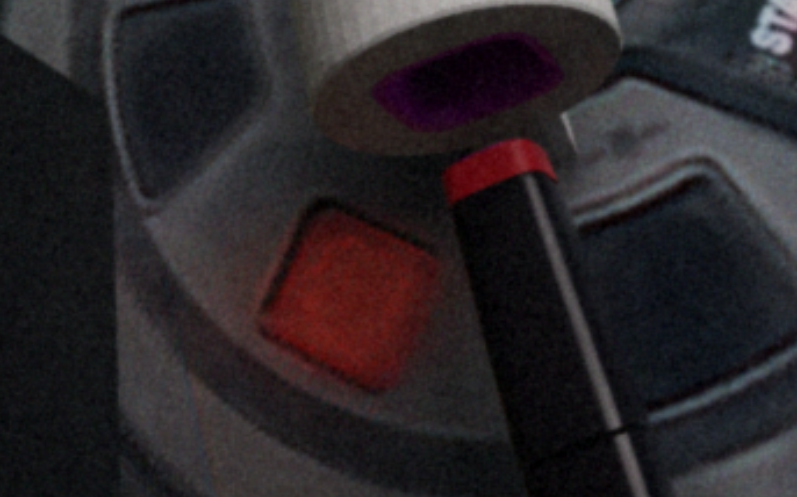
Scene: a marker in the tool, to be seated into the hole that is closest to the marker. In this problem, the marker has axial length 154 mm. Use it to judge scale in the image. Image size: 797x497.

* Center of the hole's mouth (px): x=470, y=84
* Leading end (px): x=492, y=159
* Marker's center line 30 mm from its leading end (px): x=569, y=393
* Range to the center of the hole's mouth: 20.3 cm
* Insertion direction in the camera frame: [-0.25, -0.82, 0.52]
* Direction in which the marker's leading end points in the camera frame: [-0.32, -0.83, 0.45]
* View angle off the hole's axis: 65.0°
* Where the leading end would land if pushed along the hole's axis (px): x=480, y=111
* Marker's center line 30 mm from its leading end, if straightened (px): x=551, y=395
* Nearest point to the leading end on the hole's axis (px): x=482, y=134

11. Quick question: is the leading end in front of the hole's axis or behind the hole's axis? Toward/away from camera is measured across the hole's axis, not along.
Behind

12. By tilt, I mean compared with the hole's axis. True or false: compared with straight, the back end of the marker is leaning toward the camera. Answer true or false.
false

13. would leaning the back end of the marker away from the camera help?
no

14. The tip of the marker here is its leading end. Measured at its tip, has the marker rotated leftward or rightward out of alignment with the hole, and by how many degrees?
Leftward, 4.0°

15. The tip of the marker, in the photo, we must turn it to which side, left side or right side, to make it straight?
right
